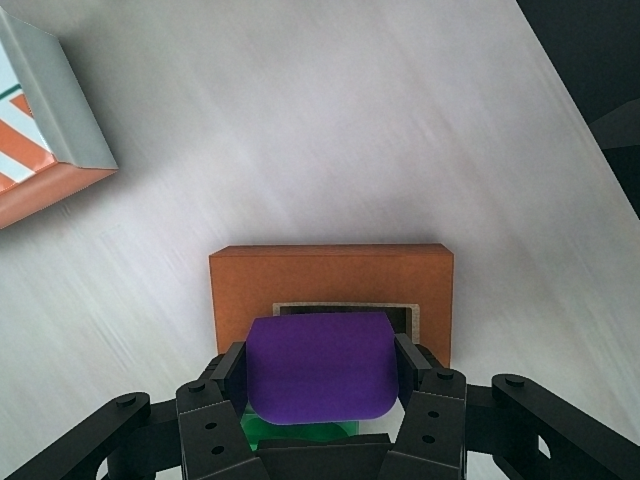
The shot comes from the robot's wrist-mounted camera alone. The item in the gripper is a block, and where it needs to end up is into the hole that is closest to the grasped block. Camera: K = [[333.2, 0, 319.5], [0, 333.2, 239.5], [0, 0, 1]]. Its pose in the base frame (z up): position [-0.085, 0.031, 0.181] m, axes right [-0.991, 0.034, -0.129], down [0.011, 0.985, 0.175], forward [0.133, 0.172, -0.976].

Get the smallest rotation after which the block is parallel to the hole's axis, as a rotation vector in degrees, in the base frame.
[4, 8, 0]
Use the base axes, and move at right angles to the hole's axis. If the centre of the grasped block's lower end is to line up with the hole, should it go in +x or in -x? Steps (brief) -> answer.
Move right ≈ 11.0 mm, along [-0.98, 0.20, 0.00]
Move away from the camera ≈ -2.4 mm, along [0.20, 0.98, 0.00]
x: 11.0 × -0.98 + -2.4 × 0.2 = -11.3 mm
Answer: -x
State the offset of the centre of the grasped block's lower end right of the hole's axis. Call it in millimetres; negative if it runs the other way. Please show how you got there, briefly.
Leading end at [321, 341], hole at [344, 337]
Gap along the axis ≈ 5.1 mm
Pushed straight in, it lands at [322, 337]
Its miss has a component of 22.3 px left
Scale that way ≈ 2.02 px/mm
Offset = 22.3 / 2.02 = 11.0 mm
Answer: -11.0
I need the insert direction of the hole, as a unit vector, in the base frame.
[0.00, 0.00, -1.00]
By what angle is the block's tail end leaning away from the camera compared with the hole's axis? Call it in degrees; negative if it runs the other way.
2
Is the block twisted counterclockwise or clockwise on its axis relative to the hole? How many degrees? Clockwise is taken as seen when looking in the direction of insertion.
0°
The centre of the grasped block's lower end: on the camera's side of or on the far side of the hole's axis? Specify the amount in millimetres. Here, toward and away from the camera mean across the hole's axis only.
far side, 2.4 mm
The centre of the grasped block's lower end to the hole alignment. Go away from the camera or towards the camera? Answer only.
towards
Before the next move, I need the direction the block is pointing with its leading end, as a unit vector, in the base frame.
[0.15, -0.07, -0.99]
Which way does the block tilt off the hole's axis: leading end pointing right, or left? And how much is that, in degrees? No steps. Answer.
left, 9°
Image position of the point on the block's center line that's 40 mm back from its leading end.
[323, 400]
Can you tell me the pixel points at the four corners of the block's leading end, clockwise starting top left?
[254, 315], [385, 309], [384, 367], [259, 372]
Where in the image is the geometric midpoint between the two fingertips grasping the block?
[320, 360]
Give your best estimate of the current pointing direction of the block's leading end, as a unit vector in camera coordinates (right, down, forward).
[-0.02, -0.24, 0.97]
